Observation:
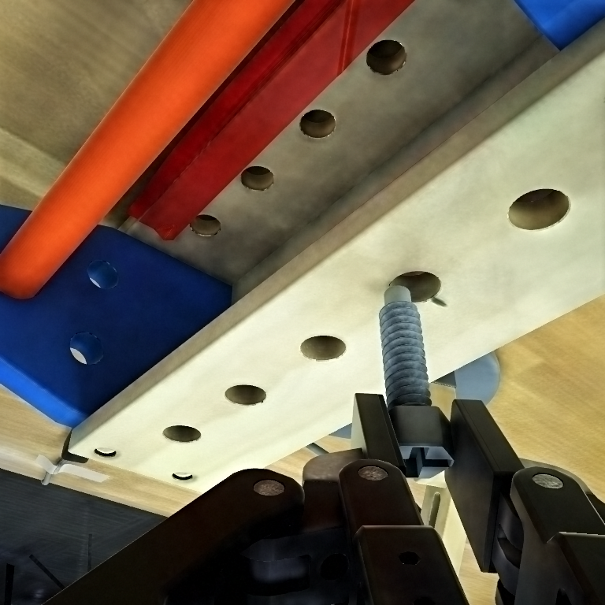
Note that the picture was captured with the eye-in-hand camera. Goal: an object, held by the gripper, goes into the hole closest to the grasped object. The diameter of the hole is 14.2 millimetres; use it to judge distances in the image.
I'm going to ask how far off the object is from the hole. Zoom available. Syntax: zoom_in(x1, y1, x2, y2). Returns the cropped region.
zoom_in(270, 230, 480, 440)
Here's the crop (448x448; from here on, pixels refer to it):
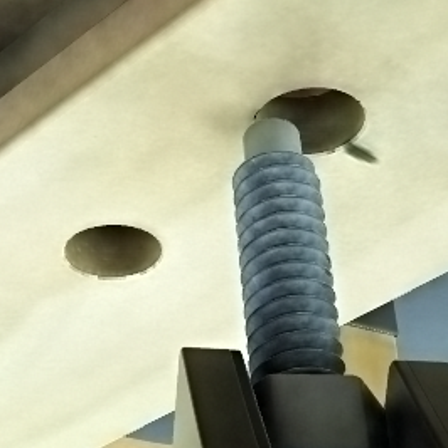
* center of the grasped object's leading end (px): (270, 134)
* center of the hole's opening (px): (309, 123)
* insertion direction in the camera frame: [0.00, -0.80, 0.60]
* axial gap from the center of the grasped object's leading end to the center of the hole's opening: 2.5 mm
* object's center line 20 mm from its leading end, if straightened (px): (283, 263)
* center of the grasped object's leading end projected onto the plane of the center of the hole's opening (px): (269, 119)

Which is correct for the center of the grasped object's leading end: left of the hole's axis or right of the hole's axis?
left

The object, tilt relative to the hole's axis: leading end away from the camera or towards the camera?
away

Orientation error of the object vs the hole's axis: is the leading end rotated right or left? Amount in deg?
1° left
